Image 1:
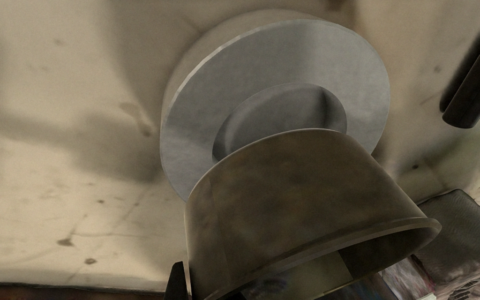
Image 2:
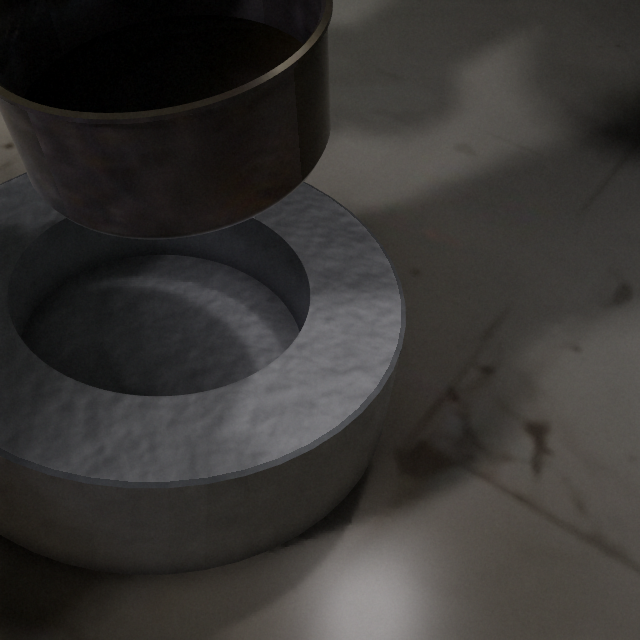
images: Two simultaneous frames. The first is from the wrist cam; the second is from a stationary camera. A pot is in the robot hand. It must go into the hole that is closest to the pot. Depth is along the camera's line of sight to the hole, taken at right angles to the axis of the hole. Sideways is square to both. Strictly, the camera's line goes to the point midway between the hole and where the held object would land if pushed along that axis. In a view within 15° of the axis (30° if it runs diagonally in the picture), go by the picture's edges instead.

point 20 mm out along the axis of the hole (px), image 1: (295, 172)
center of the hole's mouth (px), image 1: (281, 150)
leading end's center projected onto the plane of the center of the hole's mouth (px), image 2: (181, 244)
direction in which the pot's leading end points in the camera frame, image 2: [0.07, 0.67, 0.74]

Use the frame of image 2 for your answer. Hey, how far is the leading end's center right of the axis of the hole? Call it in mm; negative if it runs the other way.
+5.3

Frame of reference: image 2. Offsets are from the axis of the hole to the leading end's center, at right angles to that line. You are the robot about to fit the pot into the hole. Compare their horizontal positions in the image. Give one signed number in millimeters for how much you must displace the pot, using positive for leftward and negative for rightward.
+5.3 mm
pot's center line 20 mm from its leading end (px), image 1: (292, 234)

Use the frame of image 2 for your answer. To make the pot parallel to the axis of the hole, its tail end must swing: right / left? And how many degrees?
10 deg right

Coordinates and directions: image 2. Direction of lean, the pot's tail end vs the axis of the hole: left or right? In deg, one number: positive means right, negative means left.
-10
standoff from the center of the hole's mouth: 34.9 mm

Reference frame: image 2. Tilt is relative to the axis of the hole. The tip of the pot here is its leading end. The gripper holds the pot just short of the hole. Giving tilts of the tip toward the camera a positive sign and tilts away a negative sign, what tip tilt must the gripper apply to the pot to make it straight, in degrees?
+4°

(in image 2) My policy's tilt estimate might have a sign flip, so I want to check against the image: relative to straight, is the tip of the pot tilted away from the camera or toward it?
The tip is tilted away from the camera.

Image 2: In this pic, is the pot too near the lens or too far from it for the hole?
Too far

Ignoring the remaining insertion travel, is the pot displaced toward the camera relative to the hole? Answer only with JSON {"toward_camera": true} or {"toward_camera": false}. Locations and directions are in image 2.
{"toward_camera": false}
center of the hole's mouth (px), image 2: (162, 285)
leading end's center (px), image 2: (181, 142)
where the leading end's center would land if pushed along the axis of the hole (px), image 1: (253, 146)
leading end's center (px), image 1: (274, 191)
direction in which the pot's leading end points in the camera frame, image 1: [-0.27, -0.72, 0.64]
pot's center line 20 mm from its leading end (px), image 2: (167, 77)

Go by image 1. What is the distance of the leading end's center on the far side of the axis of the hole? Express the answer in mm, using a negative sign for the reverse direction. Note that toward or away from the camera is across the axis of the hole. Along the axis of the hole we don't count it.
-12.8

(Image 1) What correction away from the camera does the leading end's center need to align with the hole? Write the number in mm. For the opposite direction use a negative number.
+12.8

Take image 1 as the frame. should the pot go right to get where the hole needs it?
yes
